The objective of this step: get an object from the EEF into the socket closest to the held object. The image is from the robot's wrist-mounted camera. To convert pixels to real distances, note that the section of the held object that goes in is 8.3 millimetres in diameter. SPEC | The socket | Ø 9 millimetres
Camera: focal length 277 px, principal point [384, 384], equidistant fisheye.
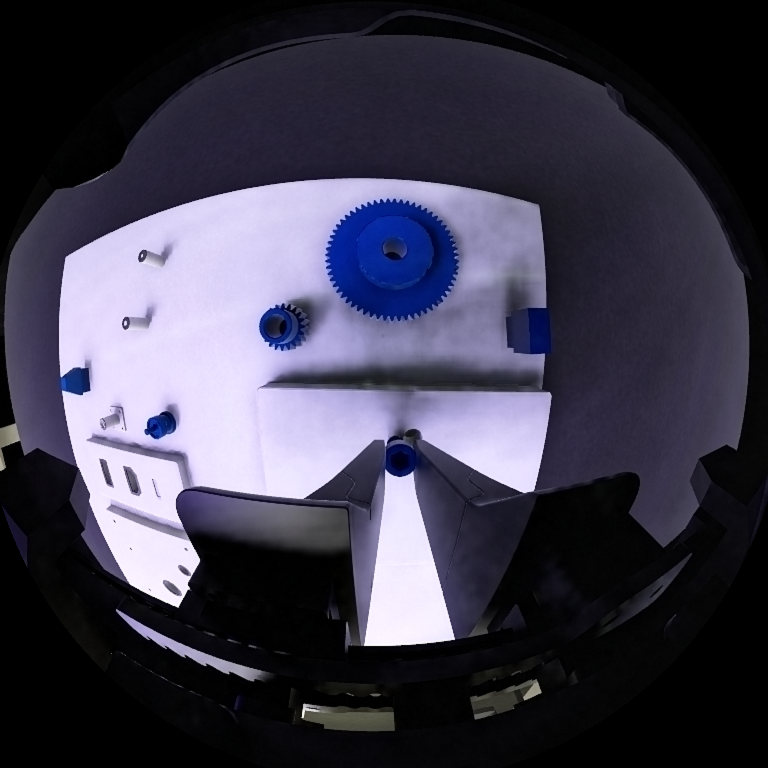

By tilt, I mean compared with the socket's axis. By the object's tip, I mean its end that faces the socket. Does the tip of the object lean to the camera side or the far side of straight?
It leans to the far side, by 9°.

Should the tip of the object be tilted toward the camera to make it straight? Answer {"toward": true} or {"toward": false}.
{"toward": true}
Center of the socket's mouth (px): [413, 438]
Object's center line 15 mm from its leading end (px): [397, 451]
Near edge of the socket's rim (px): [410, 429]
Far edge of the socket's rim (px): [415, 446]
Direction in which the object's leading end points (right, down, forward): [-0.01, 0.00, 1.00]
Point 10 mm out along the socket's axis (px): [416, 445]
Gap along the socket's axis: 1.7 mm
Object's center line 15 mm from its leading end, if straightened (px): [398, 457]
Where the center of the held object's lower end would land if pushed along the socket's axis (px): [395, 442]
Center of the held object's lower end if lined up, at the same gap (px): [413, 439]
